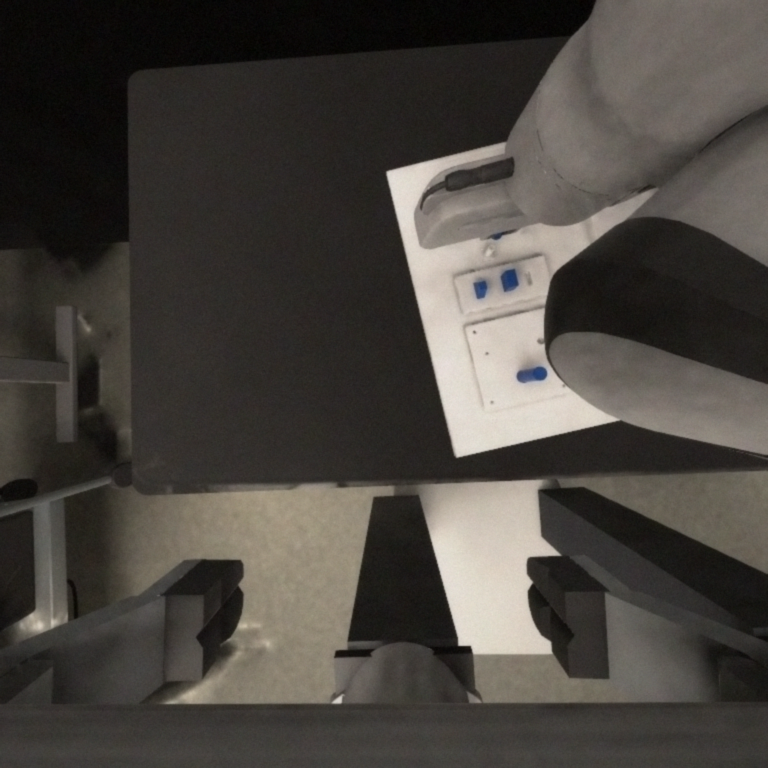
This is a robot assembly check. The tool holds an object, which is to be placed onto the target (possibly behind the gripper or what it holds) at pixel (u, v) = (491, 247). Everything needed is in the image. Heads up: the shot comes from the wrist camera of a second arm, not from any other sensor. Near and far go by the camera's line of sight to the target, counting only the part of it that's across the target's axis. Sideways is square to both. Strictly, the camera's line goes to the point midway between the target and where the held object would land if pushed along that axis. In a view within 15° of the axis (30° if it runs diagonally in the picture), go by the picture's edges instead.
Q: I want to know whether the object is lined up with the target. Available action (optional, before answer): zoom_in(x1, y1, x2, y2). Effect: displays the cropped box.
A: zoom_in(470, 180, 570, 280)
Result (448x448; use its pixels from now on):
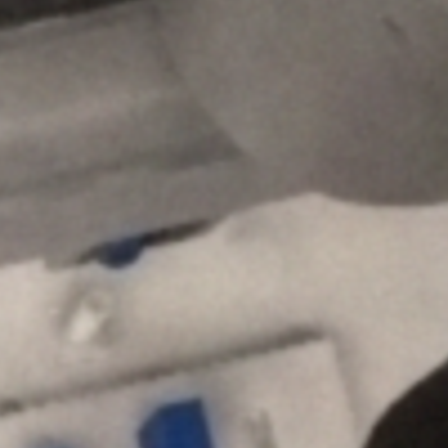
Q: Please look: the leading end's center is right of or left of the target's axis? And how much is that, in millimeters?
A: Left, 4.7 mm
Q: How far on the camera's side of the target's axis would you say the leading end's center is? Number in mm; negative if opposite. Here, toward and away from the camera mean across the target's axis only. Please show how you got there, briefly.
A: Leading end at [115, 246], target at [98, 303]
Gap along the axis ≈ 21.7 mm
Pushed straight on, it lands at [86, 290]
Its miss has a component of 4.4 px away from the camera
Scale that way ≈ 3.59 px/mm
Offset = 4.4 / 3.59 = 1.2 mm
Answer: -1.2
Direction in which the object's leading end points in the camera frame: [0.06, 0.19, 0.98]
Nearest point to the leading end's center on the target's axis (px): [127, 259]
